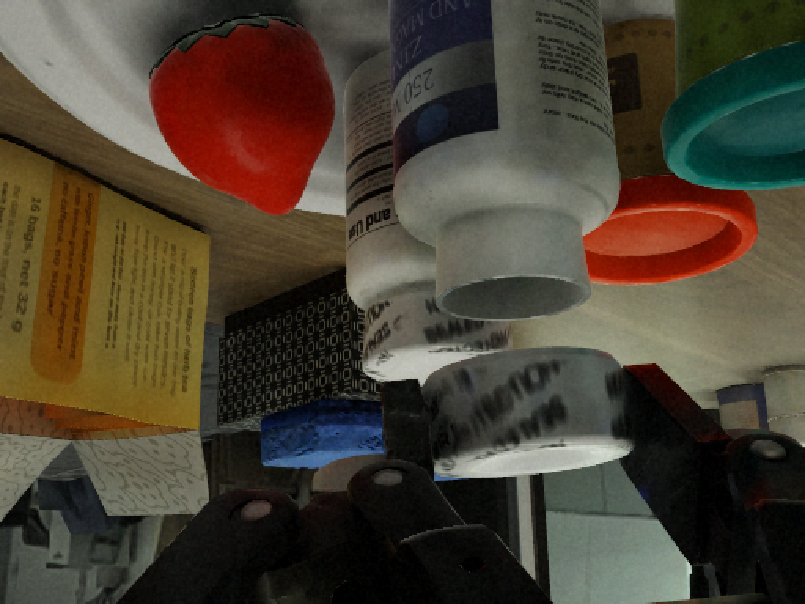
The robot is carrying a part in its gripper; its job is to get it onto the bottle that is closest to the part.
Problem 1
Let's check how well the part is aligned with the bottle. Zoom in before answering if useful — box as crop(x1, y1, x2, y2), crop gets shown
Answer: crop(320, 200, 660, 540)
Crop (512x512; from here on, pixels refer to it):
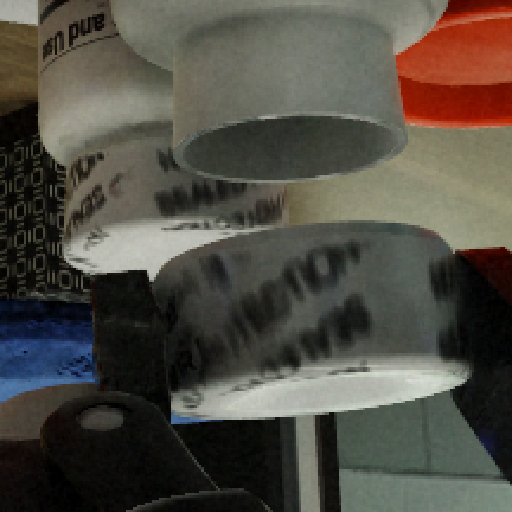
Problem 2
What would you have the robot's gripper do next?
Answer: Swing the part's rear end 3.6° left, pivoting on its leading end. Shift the part 0.5 mm left. Then slide it straight on.
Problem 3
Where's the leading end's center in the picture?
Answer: (299, 259)
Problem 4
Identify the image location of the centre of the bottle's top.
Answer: (288, 151)
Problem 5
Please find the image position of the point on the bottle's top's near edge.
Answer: (285, 113)
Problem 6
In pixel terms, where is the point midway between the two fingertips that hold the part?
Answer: (298, 322)
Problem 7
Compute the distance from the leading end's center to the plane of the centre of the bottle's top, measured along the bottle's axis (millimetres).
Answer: 14.6
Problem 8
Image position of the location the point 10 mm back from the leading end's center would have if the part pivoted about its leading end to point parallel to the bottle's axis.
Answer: (304, 336)
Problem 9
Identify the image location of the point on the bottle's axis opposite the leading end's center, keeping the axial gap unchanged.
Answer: (295, 259)
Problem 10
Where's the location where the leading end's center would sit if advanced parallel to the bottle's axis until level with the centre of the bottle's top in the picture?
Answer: (292, 150)
